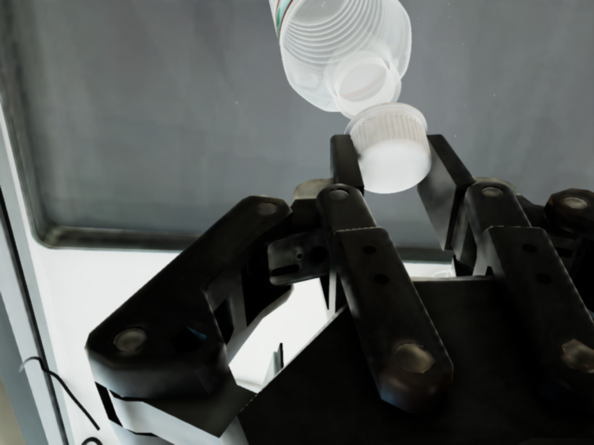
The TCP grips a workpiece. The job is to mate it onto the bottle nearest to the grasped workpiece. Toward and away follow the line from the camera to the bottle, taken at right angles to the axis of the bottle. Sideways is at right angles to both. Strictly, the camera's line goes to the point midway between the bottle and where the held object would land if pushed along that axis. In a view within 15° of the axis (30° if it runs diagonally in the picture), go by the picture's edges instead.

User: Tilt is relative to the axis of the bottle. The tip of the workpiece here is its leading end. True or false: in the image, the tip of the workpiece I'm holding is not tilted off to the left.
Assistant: True
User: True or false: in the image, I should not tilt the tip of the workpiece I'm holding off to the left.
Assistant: False
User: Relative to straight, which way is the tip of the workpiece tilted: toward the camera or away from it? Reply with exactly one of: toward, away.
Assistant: toward
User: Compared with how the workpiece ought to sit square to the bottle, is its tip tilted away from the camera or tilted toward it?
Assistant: Toward it
